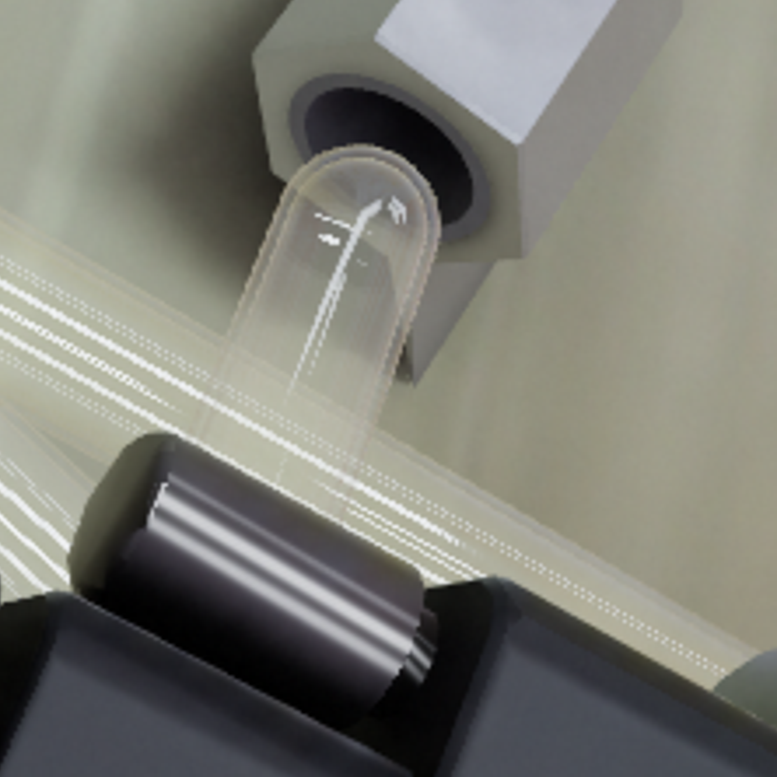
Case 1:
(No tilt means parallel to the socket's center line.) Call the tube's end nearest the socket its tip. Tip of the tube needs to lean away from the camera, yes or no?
Yes
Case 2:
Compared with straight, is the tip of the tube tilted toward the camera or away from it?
The tip is tilted 3° toward the camera.
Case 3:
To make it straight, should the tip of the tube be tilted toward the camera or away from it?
The tip should be tilted 3° away from the camera.
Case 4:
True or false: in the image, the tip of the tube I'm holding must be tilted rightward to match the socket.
True
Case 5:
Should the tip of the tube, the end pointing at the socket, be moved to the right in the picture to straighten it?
Yes
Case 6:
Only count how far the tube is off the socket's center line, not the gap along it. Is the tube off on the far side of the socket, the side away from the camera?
No
